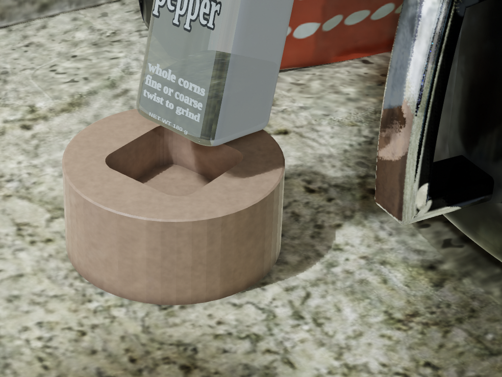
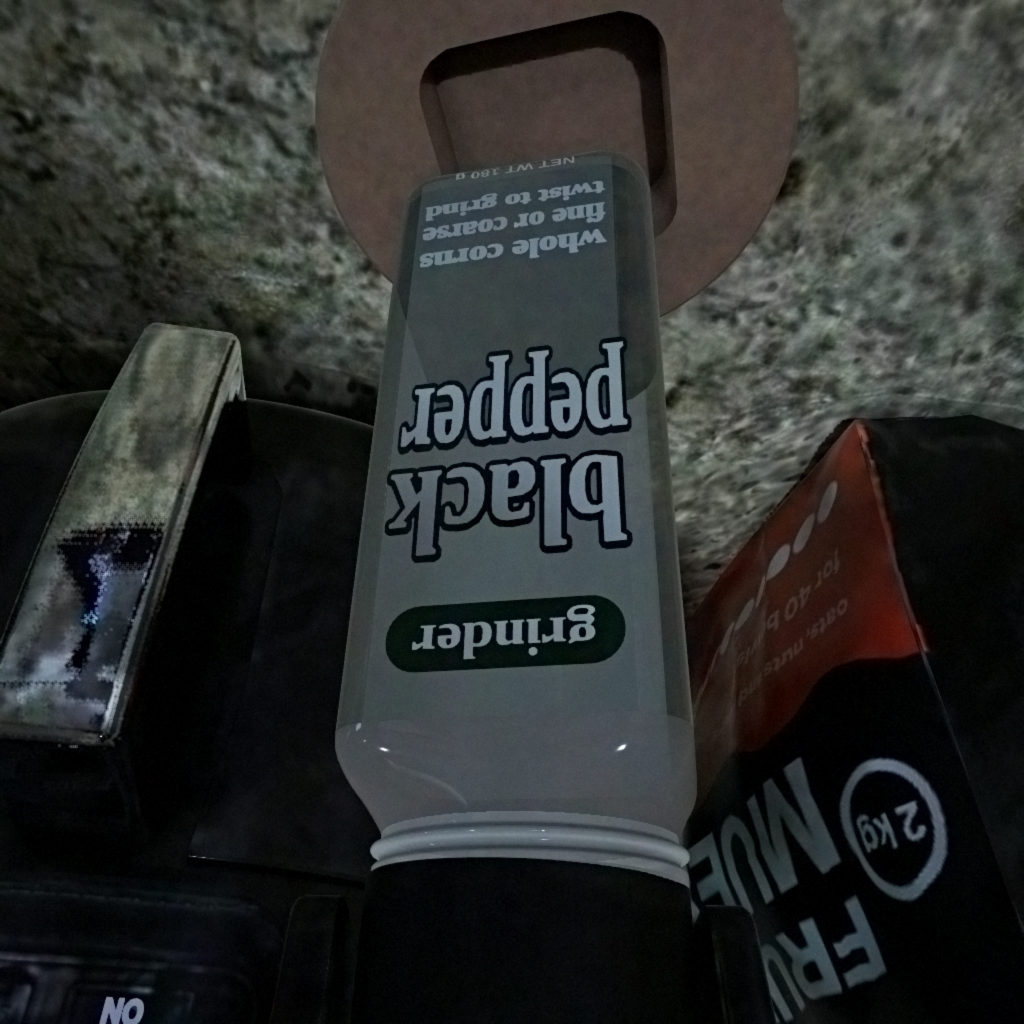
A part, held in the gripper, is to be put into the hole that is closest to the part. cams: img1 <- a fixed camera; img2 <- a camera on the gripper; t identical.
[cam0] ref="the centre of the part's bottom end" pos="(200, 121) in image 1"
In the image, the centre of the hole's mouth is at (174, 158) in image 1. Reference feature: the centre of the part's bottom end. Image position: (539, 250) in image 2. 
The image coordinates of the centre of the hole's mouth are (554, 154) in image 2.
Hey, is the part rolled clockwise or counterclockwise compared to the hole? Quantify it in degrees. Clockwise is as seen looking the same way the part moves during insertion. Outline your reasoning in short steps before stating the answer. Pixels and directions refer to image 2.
Across its leading end, its midline runs from (435, 264) to (647, 234)
Matched to the hole, that would run from (436, 265) to (647, 233)
So it's rolled about 1° clockwise
Answer: 1 degree clockwise

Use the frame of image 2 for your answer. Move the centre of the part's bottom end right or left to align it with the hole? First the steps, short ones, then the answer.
Leading end at (539, 250), hole at (554, 154)
Gap along the axis ≈ 17.9 mm
Pushed straight in, it lands at (539, 209)
Its miss has a component of 16.4 px left
Scale that way ≈ 4.23 px/mm
Offset = 16.4 / 4.23 = 3.9 mm
Answer: right

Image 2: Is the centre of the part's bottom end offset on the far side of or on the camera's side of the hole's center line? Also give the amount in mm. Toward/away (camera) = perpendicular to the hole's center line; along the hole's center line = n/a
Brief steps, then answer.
Image 2: leading end at (539, 250), hole at (554, 154)
Image 1: leading end at (200, 121), hole at (174, 158)
Let g be the gap along the axis, d the offset away from image 2's camera, and s the offset to the right in image 2
s ≈ -3.9 mm
In image 2 it looks 20.0 mm out along the axis: 0.44 g + 0.9 d + 0.02 s = 20.0
In image 1 it looks 18.4 mm out along the axis: 0.85 g + 0.34 d + 0.4 s = 18.4
Solving: g = 18.1 mm, d = 13.5 mm
Answer: 13.5 mm to the far side

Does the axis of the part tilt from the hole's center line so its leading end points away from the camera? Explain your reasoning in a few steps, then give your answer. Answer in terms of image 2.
Leading end at (539, 250)
50 mm back along its center line: (536, 427)
If it were straight, that would be at (539, 394)
The difference has a component of 36.0 px away from the camera
At about 3.85 px/mm, that's 36.0 / 3.85 = 9.4 mm
Its rear end leans asin(9.4 / 50) = 11° that way, so its leading end points towards the camera
Answer: no

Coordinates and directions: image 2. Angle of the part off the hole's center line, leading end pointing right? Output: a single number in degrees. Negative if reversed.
1

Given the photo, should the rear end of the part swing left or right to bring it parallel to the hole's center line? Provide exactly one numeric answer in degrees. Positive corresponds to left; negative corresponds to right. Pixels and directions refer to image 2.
-1
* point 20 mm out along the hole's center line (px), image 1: (174, 123)
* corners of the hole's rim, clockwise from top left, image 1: (96, 161), (167, 120), (251, 155), (181, 201)
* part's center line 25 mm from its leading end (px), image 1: (209, 74)
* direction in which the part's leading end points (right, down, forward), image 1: [-0.18, 0.89, 0.43]
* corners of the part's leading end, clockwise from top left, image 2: (403, 177), (639, 139), (654, 311), (461, 335)
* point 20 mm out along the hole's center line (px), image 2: (555, 198)
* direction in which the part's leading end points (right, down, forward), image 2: [0.03, -0.86, 0.51]
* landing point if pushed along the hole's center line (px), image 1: (200, 152)

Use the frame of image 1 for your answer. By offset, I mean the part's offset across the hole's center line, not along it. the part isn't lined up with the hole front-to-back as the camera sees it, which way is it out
back, away from the camera

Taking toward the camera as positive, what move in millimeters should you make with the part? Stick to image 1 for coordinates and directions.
6.0 mm
